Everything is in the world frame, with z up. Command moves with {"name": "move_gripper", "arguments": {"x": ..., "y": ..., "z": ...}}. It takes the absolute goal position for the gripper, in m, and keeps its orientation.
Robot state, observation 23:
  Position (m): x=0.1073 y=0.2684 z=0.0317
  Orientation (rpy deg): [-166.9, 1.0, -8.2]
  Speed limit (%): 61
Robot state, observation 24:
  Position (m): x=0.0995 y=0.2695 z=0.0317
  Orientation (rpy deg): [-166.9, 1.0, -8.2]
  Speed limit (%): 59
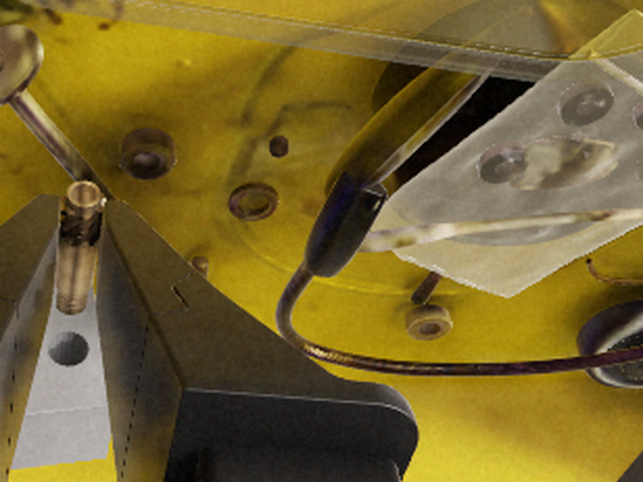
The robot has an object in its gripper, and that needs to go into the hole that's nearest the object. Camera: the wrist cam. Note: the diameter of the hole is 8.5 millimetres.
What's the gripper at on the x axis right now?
0.0995 m
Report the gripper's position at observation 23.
x=0.1073 y=0.2684 z=0.0317
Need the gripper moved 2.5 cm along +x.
{"name": "move_gripper", "arguments": {"x": 0.1245, "y": 0.2695, "z": 0.0317}}
